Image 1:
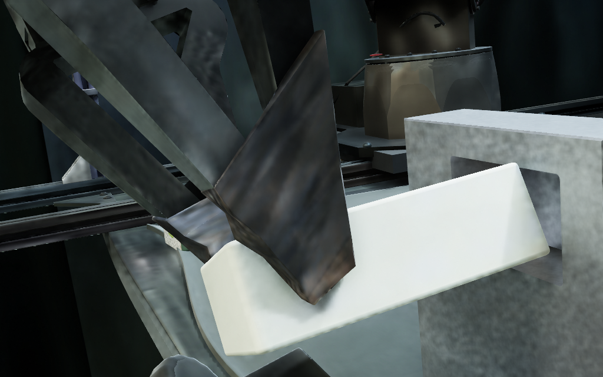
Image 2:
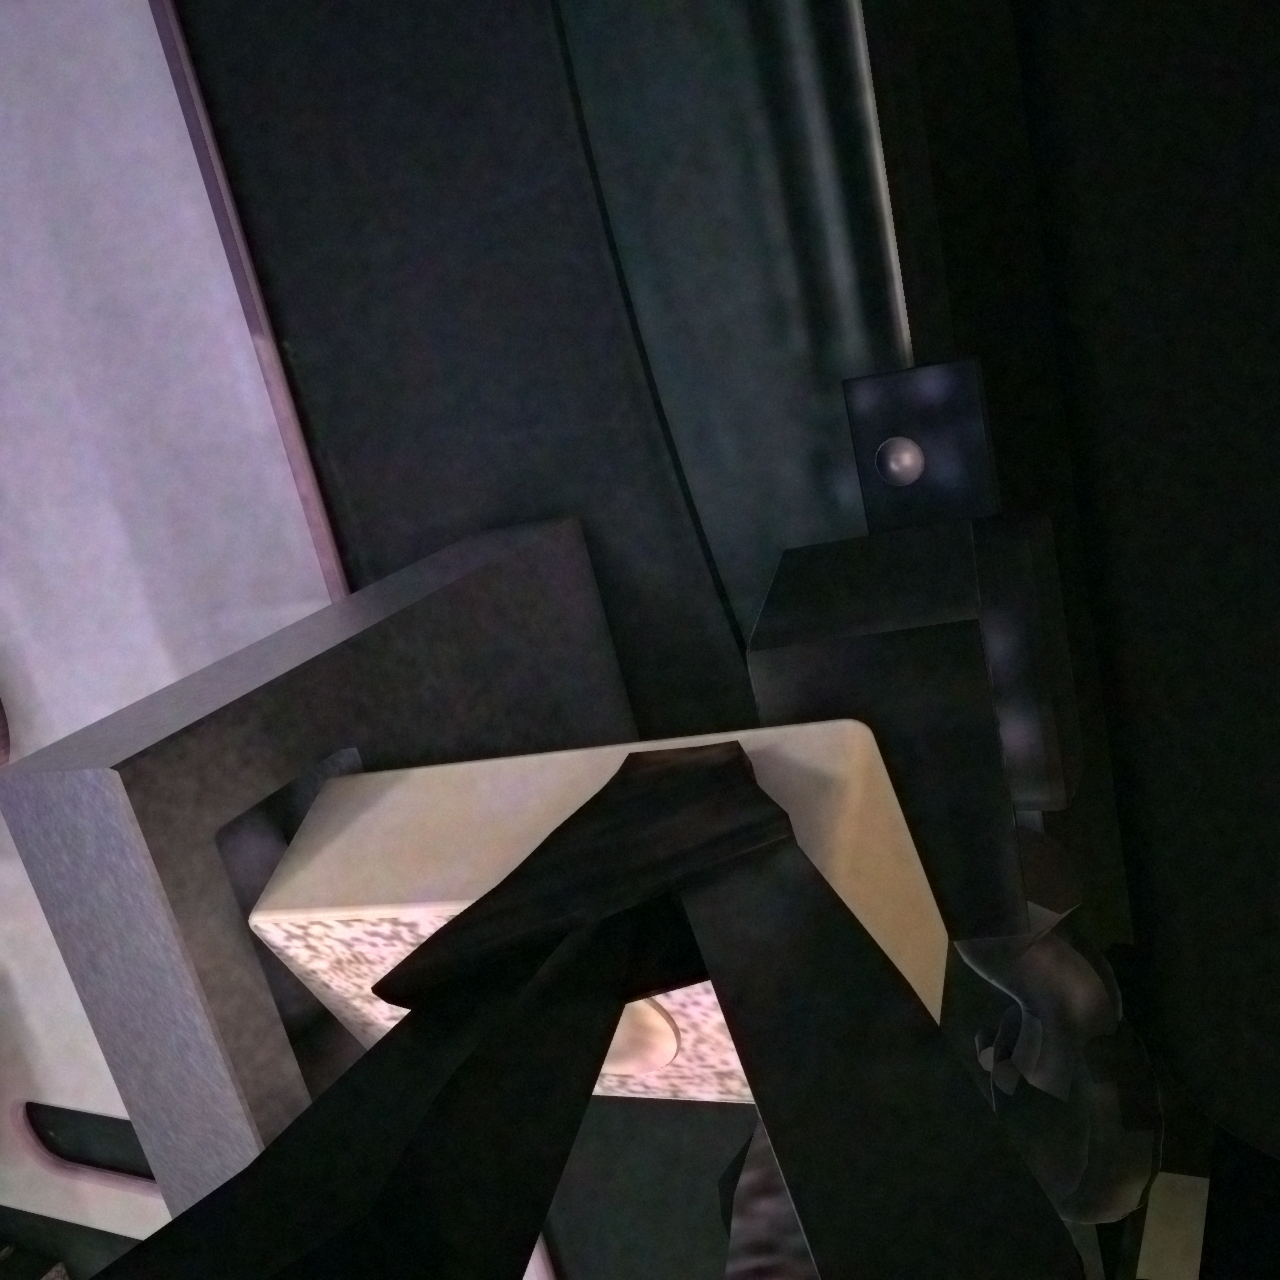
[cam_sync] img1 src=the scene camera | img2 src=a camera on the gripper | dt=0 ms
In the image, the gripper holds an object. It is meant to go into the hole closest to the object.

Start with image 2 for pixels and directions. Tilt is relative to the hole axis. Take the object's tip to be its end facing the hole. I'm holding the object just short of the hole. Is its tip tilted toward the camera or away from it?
Toward the camera.
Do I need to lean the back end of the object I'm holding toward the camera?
Yes.
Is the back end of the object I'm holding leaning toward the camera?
No.
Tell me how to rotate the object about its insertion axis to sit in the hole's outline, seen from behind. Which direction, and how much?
Clockwise, 23 degrees
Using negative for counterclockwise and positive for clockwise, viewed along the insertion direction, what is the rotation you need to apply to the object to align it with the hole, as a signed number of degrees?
+23°
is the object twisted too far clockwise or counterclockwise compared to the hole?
counterclockwise
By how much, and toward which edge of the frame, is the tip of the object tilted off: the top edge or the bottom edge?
3° toward the bottom edge
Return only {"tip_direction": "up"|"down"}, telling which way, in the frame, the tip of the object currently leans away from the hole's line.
{"tip_direction": "down"}
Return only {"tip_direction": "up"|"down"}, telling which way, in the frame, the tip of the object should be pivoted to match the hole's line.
{"tip_direction": "up"}
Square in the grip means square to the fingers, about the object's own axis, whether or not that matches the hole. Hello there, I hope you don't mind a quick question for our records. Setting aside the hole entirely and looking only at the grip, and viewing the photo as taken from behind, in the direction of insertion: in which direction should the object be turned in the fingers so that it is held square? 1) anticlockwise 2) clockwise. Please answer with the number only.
2
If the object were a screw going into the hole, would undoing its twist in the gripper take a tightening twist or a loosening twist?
It would take a tightening twist of 8 degrees.
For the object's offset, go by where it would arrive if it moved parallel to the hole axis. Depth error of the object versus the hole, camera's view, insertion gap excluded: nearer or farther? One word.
farther
